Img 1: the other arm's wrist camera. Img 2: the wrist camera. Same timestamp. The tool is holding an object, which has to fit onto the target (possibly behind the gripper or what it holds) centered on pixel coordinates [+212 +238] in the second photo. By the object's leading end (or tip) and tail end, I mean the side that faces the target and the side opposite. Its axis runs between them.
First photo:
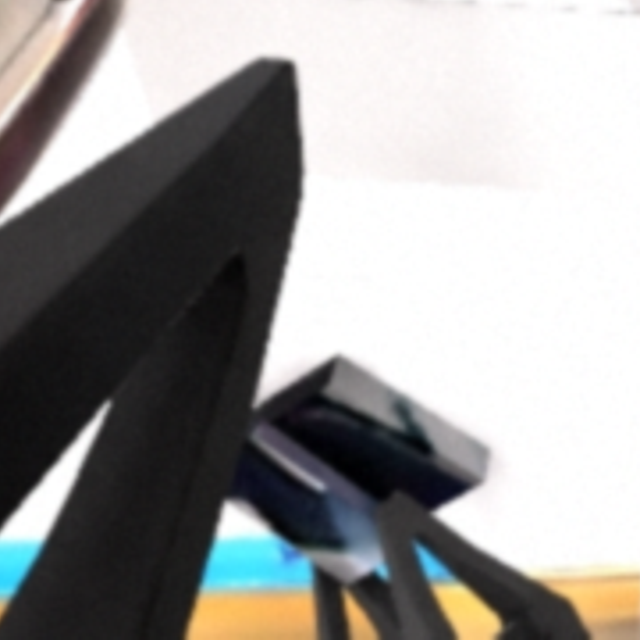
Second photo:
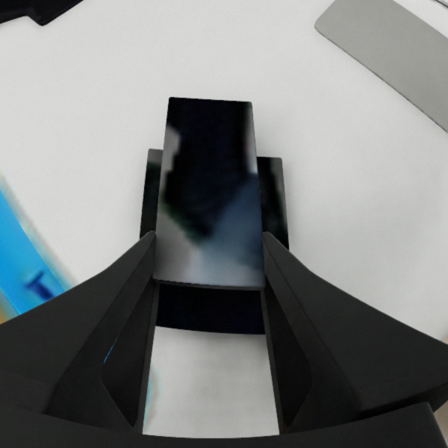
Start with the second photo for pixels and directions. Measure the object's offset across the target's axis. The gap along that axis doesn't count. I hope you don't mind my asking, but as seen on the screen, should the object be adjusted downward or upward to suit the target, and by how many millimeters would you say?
Downward, 15.0 mm
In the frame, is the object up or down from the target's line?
It's up from the line in the frame.
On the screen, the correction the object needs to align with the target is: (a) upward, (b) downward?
(b) downward
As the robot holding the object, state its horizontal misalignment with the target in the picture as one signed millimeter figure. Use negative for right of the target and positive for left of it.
+1.1 mm
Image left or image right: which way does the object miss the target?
Image left
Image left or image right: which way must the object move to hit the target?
Image right
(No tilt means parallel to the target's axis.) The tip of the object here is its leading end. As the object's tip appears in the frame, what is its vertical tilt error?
Tip tilted down
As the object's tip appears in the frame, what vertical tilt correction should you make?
Tip tilted up
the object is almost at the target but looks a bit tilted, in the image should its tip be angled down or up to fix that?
its tip should be angled up.
